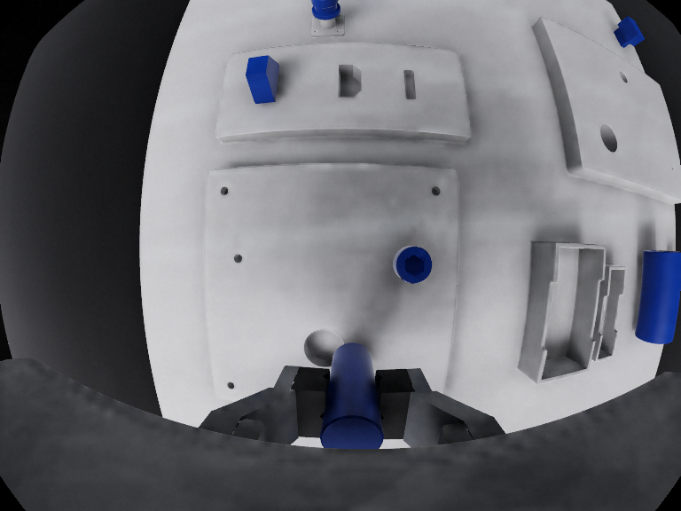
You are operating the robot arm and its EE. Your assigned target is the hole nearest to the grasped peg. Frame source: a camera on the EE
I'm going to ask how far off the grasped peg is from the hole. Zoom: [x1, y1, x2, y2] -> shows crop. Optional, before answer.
[240, 300, 410, 470]
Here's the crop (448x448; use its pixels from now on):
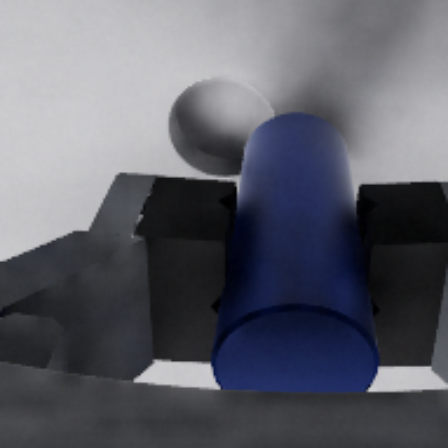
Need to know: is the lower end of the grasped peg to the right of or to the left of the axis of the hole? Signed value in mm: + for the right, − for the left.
+12.2
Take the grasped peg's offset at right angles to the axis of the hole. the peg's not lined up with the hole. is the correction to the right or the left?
to the left
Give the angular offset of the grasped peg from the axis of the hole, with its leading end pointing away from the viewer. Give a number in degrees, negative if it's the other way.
-2
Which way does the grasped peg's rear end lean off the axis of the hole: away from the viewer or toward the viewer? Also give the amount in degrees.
Away, 2°
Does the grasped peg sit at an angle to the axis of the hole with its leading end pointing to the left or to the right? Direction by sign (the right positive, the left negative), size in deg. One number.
-1
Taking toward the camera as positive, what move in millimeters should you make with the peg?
1.4 mm
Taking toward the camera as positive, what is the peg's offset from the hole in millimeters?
-1.4 mm
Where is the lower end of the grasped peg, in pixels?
(296, 158)
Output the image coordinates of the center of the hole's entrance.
(221, 128)
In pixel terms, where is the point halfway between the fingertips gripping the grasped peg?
(295, 223)
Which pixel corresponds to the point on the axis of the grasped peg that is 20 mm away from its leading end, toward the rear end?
(296, 223)
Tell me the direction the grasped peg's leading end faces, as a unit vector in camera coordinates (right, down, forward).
[0.04, -0.08, 1.00]
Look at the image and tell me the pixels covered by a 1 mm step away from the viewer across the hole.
5.7
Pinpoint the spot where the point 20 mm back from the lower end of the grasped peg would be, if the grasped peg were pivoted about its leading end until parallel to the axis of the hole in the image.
(294, 218)
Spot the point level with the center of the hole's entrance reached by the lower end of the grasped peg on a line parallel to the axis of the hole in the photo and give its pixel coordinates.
(296, 146)
